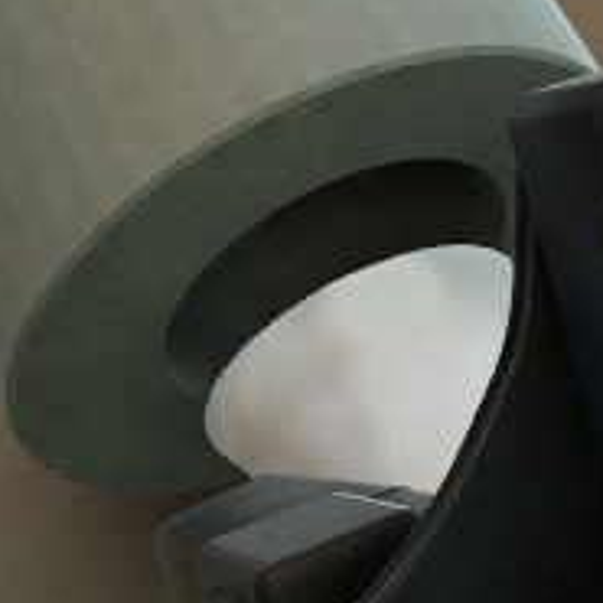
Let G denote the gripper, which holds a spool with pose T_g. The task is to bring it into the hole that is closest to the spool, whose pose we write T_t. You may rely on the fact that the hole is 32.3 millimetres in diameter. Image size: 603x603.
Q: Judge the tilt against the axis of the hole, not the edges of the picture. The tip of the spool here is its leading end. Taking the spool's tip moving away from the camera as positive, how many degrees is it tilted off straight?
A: -3.3°
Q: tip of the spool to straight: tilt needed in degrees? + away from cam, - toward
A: +3.3°
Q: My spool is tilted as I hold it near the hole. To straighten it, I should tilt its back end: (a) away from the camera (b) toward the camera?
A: b
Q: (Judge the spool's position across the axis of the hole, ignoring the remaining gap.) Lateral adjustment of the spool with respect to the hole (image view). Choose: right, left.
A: Right
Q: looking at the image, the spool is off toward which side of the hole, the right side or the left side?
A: the left side
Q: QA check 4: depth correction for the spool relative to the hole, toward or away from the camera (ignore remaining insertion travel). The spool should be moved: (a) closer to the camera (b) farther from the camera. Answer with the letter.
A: a
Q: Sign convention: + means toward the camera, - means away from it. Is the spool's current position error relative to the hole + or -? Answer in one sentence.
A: The error is -.
